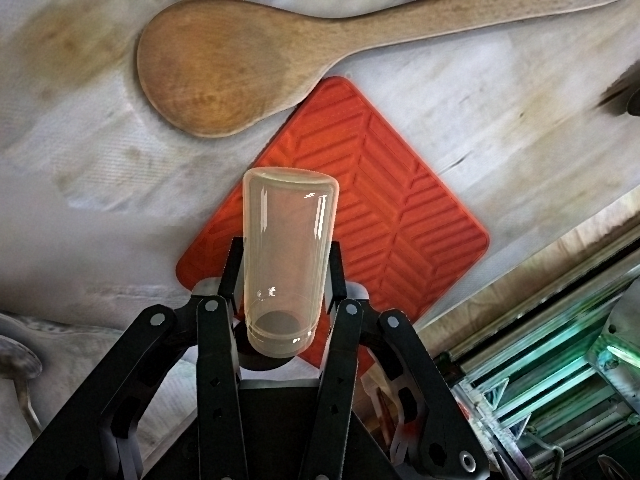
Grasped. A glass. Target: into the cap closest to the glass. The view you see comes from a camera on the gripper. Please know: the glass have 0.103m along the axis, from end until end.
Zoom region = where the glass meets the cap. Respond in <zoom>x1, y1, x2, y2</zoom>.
<zoom>120, 120, 450, 450</zoom>
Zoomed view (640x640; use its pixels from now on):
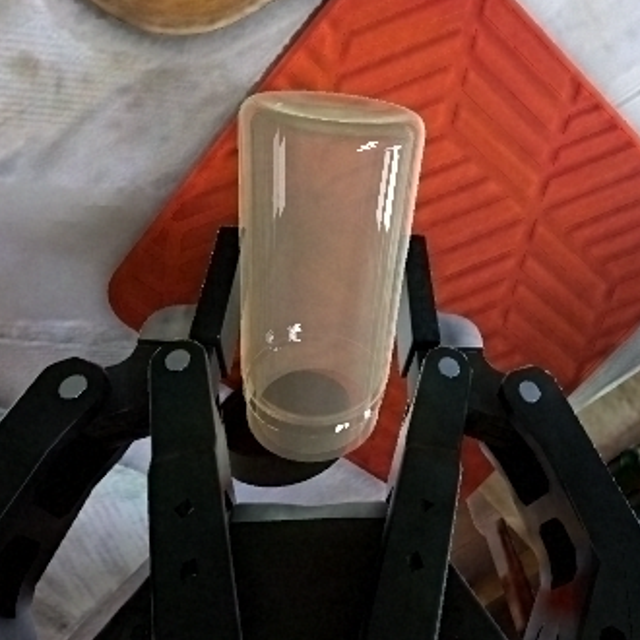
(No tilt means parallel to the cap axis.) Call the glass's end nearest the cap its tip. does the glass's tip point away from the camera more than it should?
yes
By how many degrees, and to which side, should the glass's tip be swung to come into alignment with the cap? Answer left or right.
5 degrees, right
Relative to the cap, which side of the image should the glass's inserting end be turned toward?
Right
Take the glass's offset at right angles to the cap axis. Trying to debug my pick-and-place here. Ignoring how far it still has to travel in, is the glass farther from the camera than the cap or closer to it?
Closer
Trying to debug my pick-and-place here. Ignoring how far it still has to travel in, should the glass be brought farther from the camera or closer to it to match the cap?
Farther
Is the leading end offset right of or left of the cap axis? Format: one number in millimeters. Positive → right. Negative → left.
11
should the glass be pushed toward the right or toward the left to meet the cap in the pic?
toward the left
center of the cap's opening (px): (283, 408)
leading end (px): (314, 406)
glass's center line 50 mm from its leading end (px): (322, 282)
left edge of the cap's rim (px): (216, 418)
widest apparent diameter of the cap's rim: 133 px
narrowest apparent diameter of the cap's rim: 80 px
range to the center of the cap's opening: 18.7 cm
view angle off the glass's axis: 45 degrees
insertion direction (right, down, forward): [0.01, 0.96, 0.29]
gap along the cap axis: 7 mm
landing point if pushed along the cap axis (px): (315, 424)
